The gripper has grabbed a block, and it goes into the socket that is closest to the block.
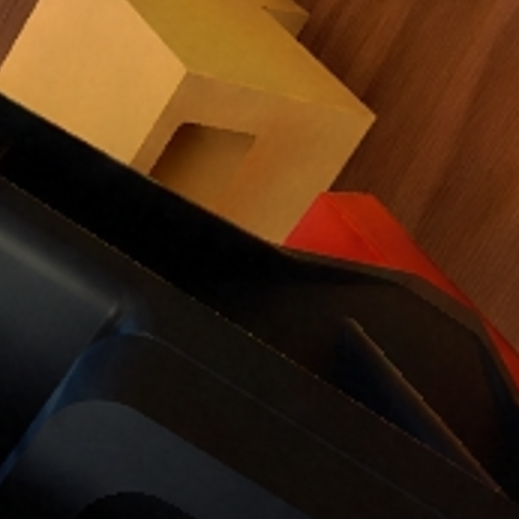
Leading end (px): (296,256)
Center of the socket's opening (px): (172,205)
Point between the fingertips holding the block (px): (372,381)
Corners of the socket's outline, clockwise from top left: (181,120), (258,135), (164,281), (82,279)
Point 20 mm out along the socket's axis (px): (235,291)
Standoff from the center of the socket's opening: 17.3 mm
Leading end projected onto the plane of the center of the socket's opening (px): (241,188)
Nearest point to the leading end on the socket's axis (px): (226,278)
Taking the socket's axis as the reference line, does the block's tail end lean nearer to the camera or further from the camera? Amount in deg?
5.6° further
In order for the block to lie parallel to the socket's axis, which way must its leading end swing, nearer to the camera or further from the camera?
Further
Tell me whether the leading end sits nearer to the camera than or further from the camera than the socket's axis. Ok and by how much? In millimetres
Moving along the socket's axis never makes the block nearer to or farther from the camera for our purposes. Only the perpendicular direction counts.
8.3 mm further
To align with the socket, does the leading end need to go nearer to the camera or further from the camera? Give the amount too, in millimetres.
8.3 mm nearer
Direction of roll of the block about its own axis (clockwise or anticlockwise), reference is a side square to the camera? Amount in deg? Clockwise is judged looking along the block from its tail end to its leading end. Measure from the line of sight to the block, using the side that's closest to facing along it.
29.0° anticlockwise
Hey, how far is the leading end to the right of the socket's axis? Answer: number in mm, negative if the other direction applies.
10.6
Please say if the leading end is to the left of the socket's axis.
No
